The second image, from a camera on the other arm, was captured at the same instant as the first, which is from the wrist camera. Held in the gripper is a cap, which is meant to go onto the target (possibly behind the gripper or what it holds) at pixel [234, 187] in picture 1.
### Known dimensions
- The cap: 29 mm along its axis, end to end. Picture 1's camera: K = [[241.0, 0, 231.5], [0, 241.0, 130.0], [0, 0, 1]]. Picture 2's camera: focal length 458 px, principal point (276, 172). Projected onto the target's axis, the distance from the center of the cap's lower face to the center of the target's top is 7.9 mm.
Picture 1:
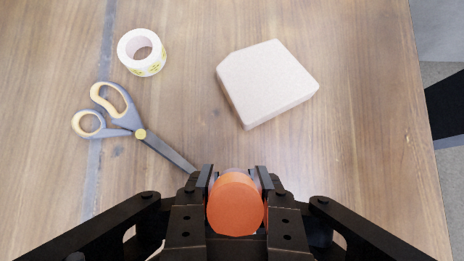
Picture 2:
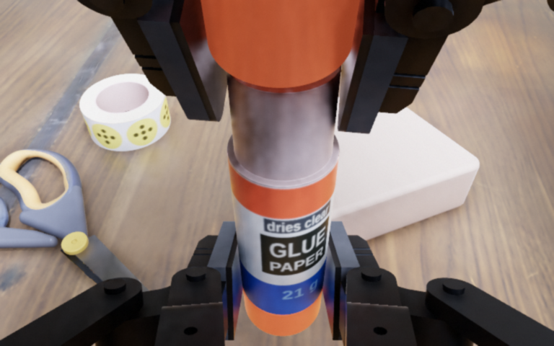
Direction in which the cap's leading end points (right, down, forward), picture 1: [-0.01, 0.01, 1.00]
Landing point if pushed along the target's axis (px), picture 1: (234, 194)
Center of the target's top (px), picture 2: (283, 58)
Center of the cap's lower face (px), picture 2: (280, 34)
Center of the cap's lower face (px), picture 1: (234, 195)
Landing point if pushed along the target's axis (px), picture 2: (280, 70)
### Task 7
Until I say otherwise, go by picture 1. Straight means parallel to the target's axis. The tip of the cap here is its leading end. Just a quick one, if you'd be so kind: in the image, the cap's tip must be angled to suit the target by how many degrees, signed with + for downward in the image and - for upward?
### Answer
+12°
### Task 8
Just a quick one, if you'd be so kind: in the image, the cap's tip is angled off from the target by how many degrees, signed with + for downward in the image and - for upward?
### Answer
-12°
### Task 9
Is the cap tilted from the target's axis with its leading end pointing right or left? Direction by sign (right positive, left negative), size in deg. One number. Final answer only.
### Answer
-1
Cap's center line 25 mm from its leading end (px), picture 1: (235, 209)
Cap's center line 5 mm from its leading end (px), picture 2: (280, 11)
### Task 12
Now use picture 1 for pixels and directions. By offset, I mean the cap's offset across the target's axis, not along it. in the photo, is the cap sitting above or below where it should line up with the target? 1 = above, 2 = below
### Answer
2
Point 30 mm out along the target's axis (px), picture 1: (234, 187)
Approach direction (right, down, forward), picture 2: [0.01, 0.70, 0.71]
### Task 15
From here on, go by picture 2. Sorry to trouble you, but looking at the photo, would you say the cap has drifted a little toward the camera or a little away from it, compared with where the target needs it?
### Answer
toward
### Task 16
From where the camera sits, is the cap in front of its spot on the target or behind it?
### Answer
in front
